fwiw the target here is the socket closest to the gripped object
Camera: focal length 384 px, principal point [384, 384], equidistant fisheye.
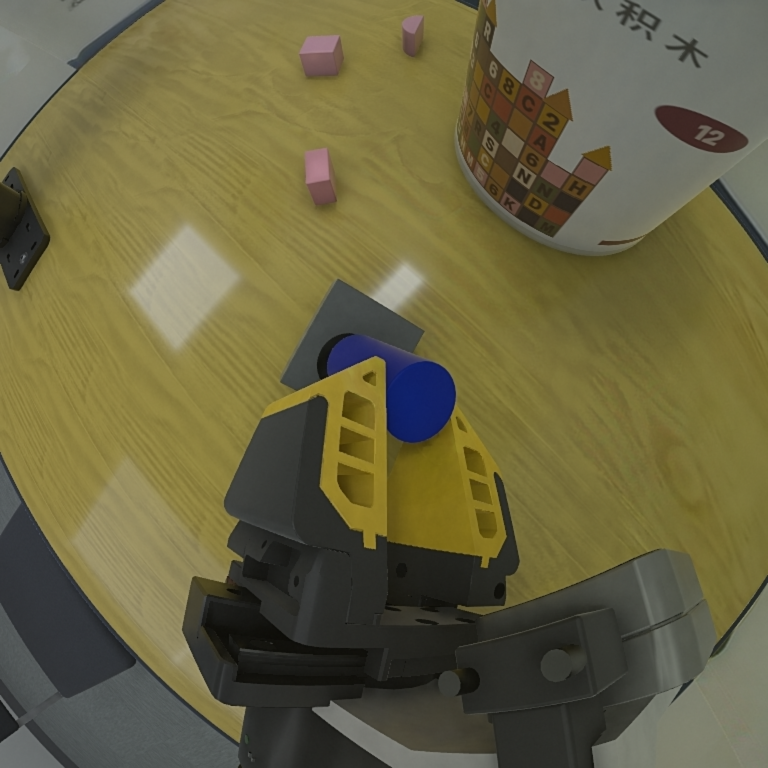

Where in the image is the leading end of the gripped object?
[355, 364]

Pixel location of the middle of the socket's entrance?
[348, 365]

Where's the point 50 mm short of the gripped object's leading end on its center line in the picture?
[410, 396]

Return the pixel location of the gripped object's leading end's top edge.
[357, 334]

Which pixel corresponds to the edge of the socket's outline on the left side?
[316, 366]

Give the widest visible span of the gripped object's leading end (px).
62 px

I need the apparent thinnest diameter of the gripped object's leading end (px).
55 px

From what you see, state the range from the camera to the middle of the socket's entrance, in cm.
18.9 cm

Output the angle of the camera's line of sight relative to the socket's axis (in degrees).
11.4 degrees

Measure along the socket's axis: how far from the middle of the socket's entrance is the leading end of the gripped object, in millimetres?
Can't tell exactly from nearly end-on: roughly 10 to 30 mm. A side view would settle it.

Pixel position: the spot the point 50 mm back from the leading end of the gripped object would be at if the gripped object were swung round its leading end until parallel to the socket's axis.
[383, 381]

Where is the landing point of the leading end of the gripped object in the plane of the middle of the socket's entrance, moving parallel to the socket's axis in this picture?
[350, 361]

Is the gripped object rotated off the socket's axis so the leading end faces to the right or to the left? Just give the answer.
left

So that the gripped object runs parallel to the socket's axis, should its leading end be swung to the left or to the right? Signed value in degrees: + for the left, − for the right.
-11.5

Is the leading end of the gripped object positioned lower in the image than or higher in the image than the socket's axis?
higher

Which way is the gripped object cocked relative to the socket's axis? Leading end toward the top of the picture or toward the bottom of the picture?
up

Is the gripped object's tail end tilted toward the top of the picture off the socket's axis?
no

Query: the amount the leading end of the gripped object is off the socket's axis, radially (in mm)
2.0 mm
